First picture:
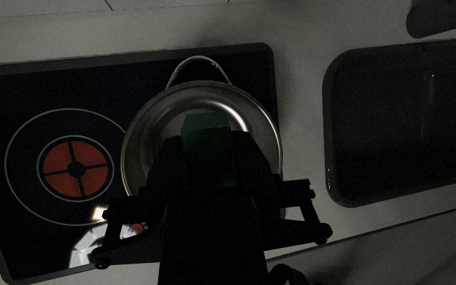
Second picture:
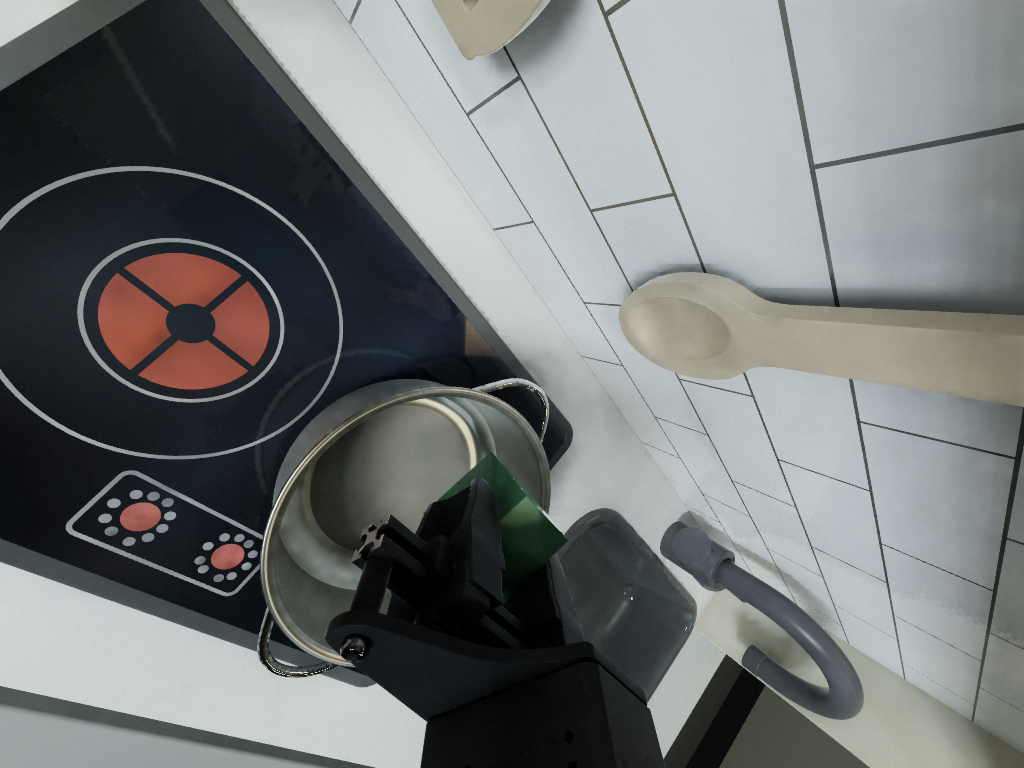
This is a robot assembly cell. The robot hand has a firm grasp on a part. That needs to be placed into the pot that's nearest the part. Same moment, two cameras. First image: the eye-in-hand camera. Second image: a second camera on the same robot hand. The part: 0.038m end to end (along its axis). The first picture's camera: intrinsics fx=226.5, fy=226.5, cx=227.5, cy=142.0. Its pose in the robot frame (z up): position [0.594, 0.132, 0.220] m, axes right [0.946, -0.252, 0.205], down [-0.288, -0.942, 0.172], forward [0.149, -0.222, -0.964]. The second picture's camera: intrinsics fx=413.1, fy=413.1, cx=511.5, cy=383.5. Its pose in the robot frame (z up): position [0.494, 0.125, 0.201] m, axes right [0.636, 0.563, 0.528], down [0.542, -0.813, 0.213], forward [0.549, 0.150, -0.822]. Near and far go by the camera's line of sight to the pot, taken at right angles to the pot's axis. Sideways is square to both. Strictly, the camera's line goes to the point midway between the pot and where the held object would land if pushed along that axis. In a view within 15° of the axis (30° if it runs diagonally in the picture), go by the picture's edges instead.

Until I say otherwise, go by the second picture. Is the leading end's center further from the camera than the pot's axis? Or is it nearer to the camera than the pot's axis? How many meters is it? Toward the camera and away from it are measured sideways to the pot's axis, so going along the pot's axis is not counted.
Nearer, 0.0004 m
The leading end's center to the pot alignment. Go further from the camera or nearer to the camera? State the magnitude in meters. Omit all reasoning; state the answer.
Further, 0.0004 m
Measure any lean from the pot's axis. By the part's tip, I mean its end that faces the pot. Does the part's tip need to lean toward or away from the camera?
It needs to lean toward the camera.
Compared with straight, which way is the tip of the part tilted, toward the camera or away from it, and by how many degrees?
Away from the camera, 6°
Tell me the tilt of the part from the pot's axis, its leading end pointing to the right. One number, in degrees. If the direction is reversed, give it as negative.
+10
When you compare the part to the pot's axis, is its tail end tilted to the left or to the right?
Left
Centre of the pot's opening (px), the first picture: [207, 164]
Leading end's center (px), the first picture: [208, 138]
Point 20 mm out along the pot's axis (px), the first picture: [210, 172]
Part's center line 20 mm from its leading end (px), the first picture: [208, 148]
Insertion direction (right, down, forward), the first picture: [-0.20, -0.17, 0.96]
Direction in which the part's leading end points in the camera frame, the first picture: [-0.09, -0.34, 0.94]
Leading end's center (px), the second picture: [477, 501]
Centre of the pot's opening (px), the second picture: [433, 531]
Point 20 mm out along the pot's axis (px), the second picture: [453, 558]
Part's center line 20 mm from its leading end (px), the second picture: [491, 527]
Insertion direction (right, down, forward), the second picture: [-0.53, -0.21, 0.82]
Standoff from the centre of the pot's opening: 0.0062 m
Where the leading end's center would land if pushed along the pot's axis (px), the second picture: [470, 494]
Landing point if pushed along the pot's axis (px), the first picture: [207, 136]
